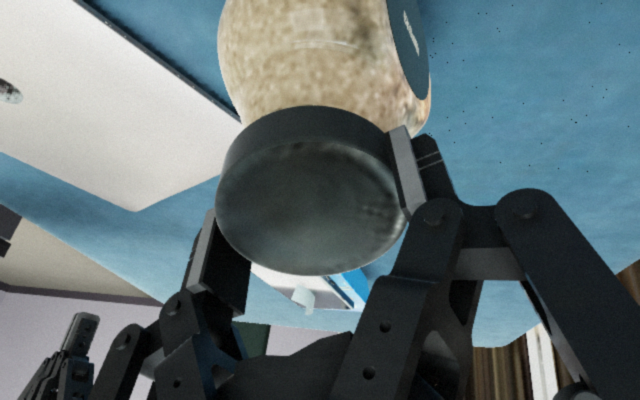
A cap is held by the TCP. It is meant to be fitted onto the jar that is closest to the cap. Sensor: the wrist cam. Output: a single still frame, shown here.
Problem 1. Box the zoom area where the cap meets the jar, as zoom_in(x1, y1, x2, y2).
zoom_in(140, 20, 420, 300)
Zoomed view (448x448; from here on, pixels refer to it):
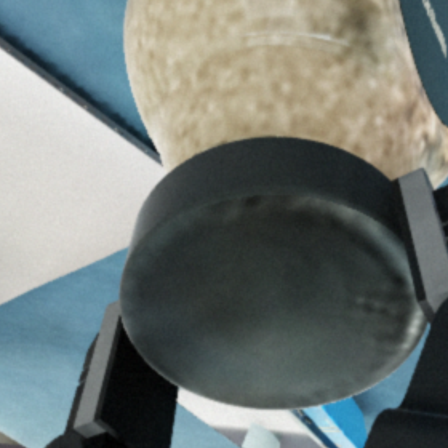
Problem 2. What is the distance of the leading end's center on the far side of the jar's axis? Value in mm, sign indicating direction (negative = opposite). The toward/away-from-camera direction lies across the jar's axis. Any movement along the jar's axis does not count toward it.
+0.3
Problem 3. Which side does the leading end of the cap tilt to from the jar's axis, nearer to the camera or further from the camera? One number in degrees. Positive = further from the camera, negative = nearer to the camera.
+18
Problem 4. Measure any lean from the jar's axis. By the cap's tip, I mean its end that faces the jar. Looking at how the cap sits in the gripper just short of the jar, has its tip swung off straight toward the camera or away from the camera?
Its tip has swung 18° away from the camera.
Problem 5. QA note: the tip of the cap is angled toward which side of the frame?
Left
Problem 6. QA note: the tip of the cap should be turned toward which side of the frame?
Right
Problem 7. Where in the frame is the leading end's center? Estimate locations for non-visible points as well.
(276, 261)
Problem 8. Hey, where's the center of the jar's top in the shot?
(284, 213)
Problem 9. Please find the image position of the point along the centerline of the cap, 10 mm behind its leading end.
(276, 291)
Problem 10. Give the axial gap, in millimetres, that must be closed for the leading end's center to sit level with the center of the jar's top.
13.5 mm
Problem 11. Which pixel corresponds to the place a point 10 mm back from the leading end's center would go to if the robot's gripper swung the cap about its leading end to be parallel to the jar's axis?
(270, 299)
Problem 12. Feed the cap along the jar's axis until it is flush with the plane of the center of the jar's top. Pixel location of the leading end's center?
(283, 213)
